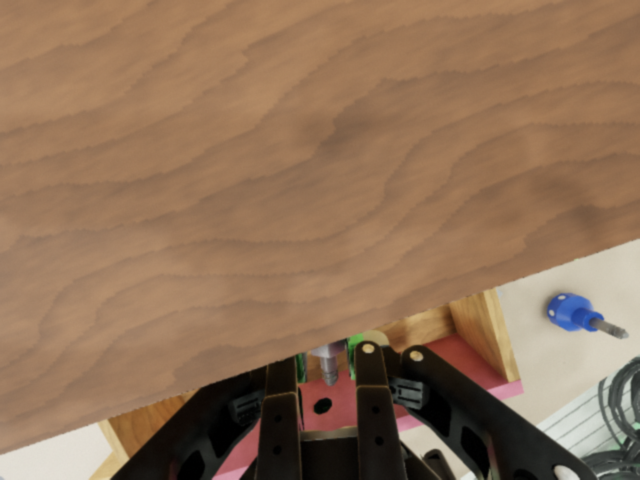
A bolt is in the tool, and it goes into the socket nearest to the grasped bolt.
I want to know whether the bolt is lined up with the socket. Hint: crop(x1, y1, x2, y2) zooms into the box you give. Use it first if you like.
crop(270, 310, 400, 440)
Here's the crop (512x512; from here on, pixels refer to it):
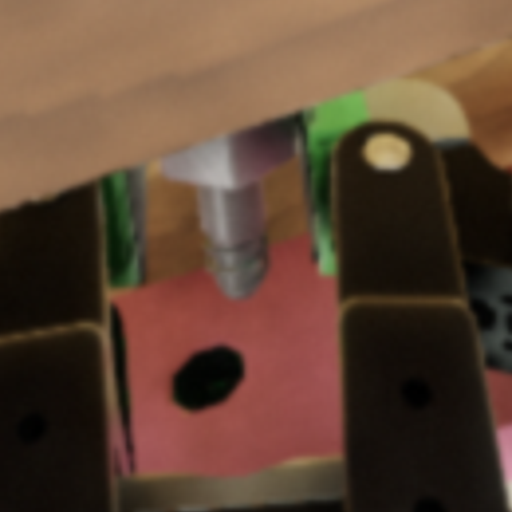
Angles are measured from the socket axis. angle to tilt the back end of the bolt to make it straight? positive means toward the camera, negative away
-4°
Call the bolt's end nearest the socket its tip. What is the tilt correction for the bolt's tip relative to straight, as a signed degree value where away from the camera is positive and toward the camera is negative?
-4°
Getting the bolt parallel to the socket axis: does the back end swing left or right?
left
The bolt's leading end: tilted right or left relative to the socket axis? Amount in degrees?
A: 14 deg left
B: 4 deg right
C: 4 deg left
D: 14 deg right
A
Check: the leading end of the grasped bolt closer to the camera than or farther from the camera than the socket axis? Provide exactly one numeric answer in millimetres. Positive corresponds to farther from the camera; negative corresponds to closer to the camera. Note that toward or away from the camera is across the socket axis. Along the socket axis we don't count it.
0.9
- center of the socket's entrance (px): (206, 373)
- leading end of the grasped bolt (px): (241, 288)
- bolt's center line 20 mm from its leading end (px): (227, 167)
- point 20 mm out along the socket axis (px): (159, 259)
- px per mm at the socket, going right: 6.9
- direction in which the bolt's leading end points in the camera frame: [0.11, 0.98, 0.16]
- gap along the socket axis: 9.0 mm
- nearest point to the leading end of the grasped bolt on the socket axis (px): (185, 322)
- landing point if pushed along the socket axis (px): (261, 338)
